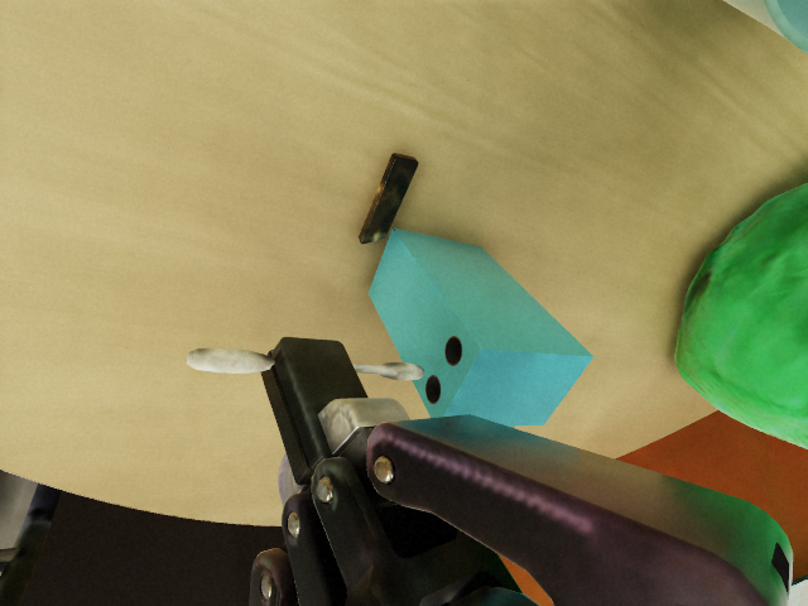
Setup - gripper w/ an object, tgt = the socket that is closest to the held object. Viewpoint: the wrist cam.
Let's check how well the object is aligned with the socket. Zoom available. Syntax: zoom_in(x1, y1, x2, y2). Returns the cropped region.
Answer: zoom_in(370, 290, 510, 430)
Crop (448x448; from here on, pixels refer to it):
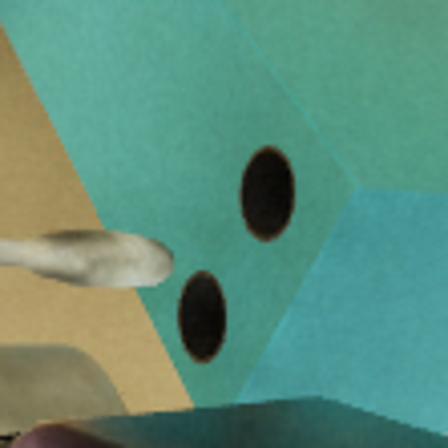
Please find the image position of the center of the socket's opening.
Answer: (201, 316)
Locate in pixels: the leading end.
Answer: (167, 262)
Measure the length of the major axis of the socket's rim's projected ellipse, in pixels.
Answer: 84 px
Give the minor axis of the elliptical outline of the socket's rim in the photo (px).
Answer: 45 px
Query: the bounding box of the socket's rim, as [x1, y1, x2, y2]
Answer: [179, 275, 224, 359]
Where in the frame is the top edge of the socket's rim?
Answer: (202, 274)
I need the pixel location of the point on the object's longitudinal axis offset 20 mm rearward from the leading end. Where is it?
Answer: (38, 254)
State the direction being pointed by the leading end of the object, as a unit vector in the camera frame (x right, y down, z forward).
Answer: [0.72, 0.16, 0.68]
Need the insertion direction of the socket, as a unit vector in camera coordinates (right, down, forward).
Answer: [0.87, 0.11, 0.48]
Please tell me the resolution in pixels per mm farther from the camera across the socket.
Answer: 4.6
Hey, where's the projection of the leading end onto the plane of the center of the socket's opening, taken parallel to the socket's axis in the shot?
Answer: (212, 264)
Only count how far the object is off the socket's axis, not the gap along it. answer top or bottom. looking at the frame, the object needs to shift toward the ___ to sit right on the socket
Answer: bottom
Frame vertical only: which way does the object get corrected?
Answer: Toward the bottom
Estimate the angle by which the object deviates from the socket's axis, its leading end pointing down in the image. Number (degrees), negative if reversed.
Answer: +1
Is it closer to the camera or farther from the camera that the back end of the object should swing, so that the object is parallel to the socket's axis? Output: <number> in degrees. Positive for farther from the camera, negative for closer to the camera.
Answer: +15
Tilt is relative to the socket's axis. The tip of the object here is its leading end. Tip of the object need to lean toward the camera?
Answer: Yes
